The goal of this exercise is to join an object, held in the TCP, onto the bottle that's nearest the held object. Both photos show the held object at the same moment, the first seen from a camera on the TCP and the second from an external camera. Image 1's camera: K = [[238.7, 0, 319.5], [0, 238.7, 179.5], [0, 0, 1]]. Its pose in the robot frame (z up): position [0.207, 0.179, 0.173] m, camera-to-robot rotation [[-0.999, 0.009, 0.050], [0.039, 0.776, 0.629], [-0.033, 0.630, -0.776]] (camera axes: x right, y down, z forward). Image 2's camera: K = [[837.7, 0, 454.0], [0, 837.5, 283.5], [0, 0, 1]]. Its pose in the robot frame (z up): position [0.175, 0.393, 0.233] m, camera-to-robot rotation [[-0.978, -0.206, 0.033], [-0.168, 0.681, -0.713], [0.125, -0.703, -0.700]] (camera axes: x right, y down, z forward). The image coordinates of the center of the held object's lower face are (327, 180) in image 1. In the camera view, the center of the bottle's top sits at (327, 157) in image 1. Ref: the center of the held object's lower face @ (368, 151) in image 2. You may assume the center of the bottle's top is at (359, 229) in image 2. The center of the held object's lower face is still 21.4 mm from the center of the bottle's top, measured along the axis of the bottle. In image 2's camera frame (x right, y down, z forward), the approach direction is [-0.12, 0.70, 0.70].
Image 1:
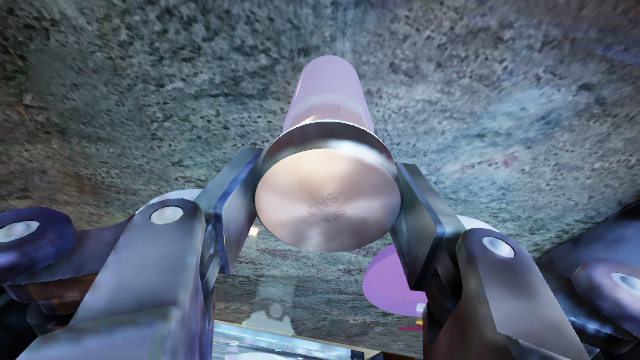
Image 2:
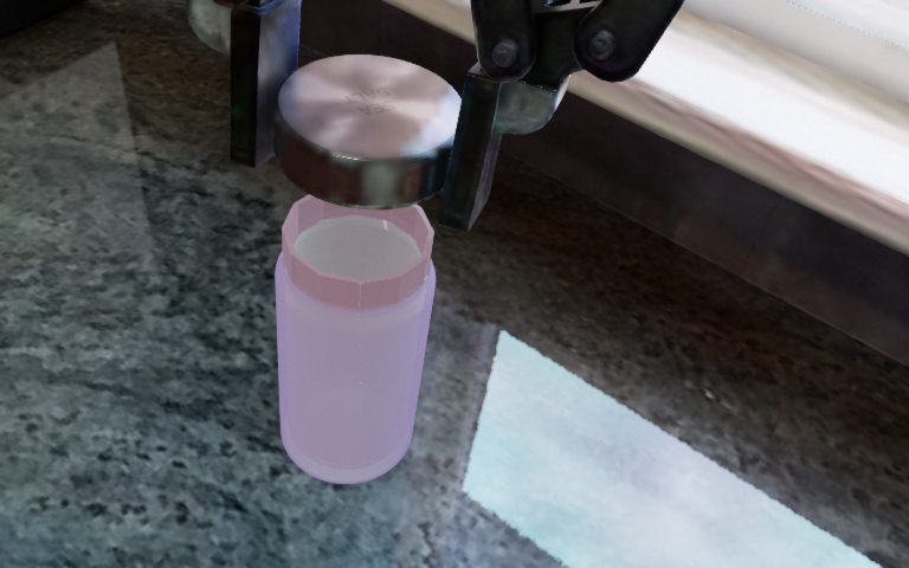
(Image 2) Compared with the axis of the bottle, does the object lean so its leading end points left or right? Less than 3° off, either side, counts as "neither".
neither
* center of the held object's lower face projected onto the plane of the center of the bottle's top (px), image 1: (327, 147)

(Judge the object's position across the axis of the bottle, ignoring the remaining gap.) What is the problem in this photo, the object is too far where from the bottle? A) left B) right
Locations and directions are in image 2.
B

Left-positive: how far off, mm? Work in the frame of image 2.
-1.1 mm
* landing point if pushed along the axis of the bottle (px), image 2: (364, 218)
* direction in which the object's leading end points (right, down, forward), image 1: [0.03, -0.63, 0.78]
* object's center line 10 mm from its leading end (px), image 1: (327, 201)

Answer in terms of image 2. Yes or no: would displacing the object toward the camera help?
Yes

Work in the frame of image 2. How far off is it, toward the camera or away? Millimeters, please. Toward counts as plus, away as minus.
-4.5 mm
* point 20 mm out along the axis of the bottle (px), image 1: (327, 188)
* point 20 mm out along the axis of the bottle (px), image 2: (362, 167)
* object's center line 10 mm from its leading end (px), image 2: (370, 116)
